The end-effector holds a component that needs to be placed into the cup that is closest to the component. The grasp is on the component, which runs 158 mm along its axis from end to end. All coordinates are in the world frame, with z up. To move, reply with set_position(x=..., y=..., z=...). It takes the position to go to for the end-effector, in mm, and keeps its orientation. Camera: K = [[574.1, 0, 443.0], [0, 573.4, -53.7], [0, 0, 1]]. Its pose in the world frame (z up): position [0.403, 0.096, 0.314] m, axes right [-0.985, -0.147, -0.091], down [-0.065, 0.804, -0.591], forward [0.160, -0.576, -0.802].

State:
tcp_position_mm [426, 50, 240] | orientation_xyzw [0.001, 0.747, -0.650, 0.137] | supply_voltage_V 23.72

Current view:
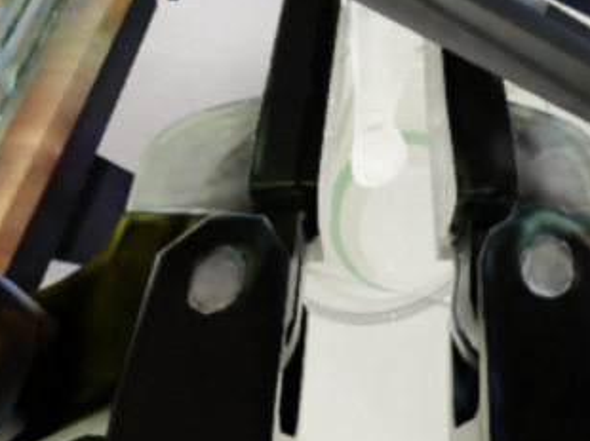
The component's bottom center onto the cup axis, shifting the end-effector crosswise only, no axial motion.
set_position(x=426, y=42, z=240)
